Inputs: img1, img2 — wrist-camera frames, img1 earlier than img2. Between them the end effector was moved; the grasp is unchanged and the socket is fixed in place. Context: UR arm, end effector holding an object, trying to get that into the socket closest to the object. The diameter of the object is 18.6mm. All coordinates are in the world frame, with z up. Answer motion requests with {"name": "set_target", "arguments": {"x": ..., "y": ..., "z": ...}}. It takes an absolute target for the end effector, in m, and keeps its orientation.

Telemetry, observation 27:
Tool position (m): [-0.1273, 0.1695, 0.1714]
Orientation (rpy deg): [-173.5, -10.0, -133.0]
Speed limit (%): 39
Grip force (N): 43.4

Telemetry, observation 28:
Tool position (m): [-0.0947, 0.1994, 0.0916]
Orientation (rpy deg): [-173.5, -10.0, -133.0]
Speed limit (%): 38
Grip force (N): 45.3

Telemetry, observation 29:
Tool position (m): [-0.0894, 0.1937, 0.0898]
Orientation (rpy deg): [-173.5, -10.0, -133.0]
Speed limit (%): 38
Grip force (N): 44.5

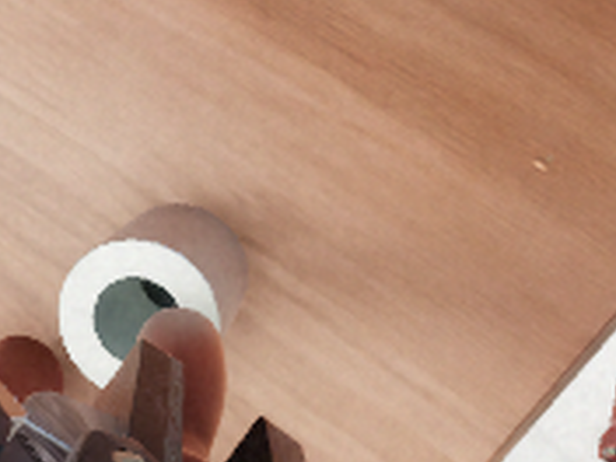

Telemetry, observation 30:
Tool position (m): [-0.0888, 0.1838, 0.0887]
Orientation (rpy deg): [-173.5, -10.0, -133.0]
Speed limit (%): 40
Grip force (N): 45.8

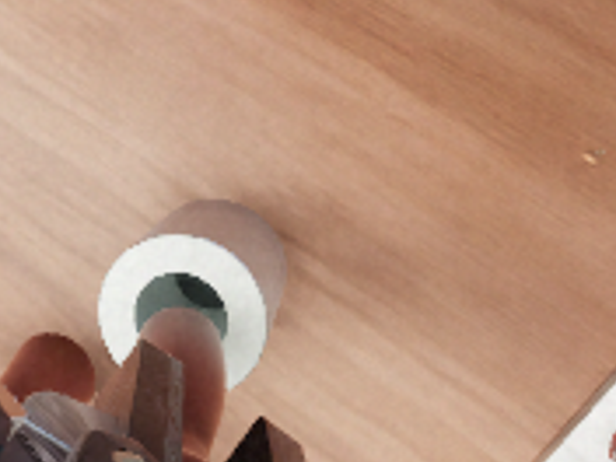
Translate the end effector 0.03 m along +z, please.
{"name": "set_target", "arguments": {"x": -0.0888, "y": 0.1838, "z": 0.1187}}
